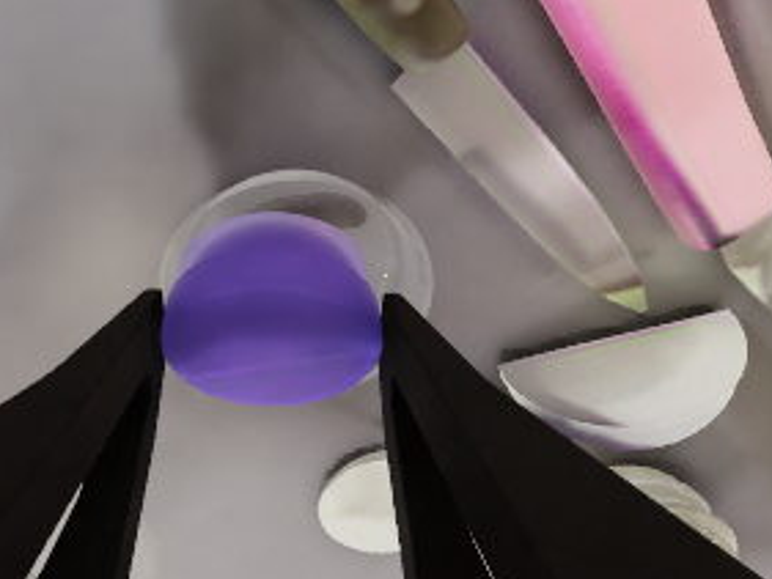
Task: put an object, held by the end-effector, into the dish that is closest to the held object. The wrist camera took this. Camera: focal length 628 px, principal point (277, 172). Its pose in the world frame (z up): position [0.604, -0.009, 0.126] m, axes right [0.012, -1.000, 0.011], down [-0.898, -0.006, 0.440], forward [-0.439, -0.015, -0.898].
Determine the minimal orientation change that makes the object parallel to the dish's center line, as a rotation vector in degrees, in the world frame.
[1, 17, 0]

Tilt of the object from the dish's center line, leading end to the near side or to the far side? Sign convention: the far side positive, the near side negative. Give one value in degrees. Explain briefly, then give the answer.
If it were straight, the object would be seen about 35° from end-on
It's seen about 52° from end-on
Its tail end leans 52 - 35 = 17° to the far side, so its leading end points to the near side
=> -17

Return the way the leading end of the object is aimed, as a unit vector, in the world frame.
[0.29, -0.02, -0.96]

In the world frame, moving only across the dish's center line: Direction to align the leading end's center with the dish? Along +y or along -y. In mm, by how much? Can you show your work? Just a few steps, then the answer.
Move right ≈ 4.5 mm, along [0.05, -1.00, 0.00]
Move to the far side ≈ 10.1 mm, along [-1.00, -0.05, 0.00]
y: 4.5 × -1.0 + 10.1 × -0.05 = -5.0 mm
=> 5.0 mm -y

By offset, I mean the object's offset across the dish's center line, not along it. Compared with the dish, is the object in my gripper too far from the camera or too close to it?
It's too close to the camera.

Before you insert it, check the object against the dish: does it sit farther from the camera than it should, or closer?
Closer

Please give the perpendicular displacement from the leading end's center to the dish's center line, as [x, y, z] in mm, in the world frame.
[-9.9, -5.0, 0.0]
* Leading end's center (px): (273, 274)
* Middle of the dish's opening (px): (295, 294)
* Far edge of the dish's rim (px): (298, 391)
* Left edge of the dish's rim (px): (166, 299)
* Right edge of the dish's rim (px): (425, 290)
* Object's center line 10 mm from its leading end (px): (272, 316)
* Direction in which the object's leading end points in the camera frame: [0.02, -0.68, 0.73]
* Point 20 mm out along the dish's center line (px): (299, 359)
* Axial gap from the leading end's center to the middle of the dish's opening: 6.5 mm
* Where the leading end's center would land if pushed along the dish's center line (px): (273, 256)
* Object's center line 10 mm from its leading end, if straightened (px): (273, 305)
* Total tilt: 17°
